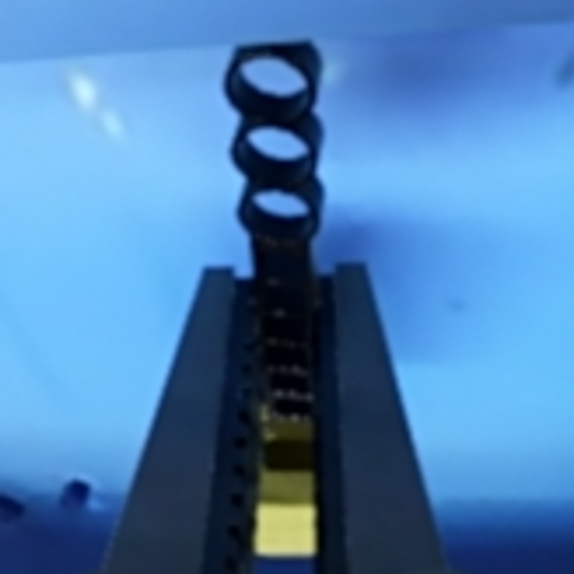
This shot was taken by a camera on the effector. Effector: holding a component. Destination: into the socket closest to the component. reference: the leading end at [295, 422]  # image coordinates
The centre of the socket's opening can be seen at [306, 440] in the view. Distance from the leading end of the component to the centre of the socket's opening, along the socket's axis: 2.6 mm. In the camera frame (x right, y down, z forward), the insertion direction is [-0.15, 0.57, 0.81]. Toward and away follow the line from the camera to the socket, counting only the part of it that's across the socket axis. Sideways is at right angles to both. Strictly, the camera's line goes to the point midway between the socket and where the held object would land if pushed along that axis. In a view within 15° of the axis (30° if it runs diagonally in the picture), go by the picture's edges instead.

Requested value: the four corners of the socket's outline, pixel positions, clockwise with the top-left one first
[263, 406], [348, 409], [350, 474], [263, 472]

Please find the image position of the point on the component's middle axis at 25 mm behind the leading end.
[288, 318]

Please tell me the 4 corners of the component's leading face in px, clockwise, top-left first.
[273, 406], [322, 412], [318, 439], [267, 433]

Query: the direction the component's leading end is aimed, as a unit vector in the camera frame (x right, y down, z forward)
[0.03, 0.77, 0.63]

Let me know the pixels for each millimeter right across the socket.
6.7

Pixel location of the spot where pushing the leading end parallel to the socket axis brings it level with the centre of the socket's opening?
[293, 427]

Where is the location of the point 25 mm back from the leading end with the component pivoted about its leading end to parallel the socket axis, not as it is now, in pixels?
[324, 365]

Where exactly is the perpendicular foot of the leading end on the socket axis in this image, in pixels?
[309, 435]

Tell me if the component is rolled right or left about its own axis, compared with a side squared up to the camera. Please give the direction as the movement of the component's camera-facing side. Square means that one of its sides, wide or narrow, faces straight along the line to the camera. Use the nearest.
Left

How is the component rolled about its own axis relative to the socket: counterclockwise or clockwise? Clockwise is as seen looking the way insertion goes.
Clockwise

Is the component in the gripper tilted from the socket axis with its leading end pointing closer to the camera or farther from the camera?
Closer

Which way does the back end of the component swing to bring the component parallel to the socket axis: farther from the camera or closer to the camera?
Closer

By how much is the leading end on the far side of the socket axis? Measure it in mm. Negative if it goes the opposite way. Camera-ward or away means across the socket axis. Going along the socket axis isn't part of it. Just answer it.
0.8

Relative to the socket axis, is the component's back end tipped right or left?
Left

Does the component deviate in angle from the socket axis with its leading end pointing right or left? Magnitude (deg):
16 degrees right
